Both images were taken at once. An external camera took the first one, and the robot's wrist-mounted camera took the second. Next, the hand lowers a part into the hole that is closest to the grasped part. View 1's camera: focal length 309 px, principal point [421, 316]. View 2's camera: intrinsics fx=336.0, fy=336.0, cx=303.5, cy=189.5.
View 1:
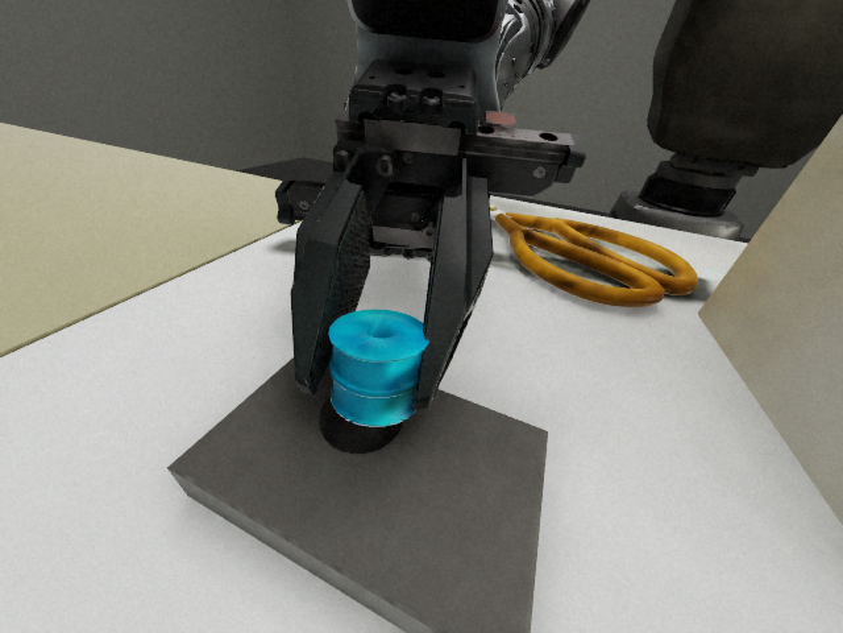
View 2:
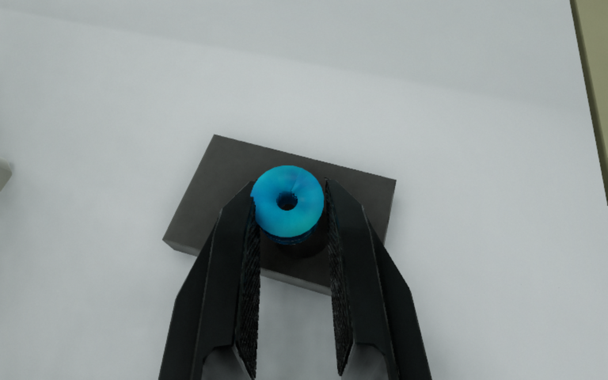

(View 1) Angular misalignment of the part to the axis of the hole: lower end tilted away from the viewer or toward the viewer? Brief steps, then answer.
If it were straight, the part would be seen about 40° from end-on
It's seen about 49° from end-on
Its upper end leans 49 - 40 = 9° away from the viewer, so its lower end points toward the viewer
Answer: toward
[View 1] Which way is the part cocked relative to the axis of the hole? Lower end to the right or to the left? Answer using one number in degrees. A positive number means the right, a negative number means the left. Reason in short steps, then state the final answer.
Lower end at [377, 392]
10 mm back along its center line: [379, 356]
If it were straight, that would be at [377, 361]
The difference has a component of 1.9 px to the right
At about 4.74 px/mm, that's 1.9 / 4.74 = 0.4 mm
Its upper end leans asin(0.4 / 10) = 2° that way, so its lower end points to the left
Answer: -2
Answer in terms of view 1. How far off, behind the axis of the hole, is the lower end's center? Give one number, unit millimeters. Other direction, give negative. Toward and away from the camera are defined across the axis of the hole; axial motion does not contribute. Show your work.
View 1: lower end at [377, 392], hole at [362, 414]
View 2: lower end at [288, 212], hole at [301, 228]
Let g be the gap along the axis, d the offset away from view 1's camera, and s the offset to the right in view 1
s ≈ 3.5 mm
In view 1 it looks 4.4 mm out along the axis: 0.59 g + 0.8 d - 0.03 s = 4.4
In view 2 it looks 5.0 mm out along the axis: 0.34 g - 0.91 d - 0.25 s = 5.0
Solving: g = 10.9 mm, d = -2.4 mm
Answer: -2.4
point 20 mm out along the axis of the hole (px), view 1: [360, 357]
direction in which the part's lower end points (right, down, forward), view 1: [-0.11, 0.89, 0.44]
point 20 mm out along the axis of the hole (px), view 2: [301, 205]
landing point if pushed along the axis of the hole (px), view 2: [289, 224]
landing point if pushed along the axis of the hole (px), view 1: [376, 421]
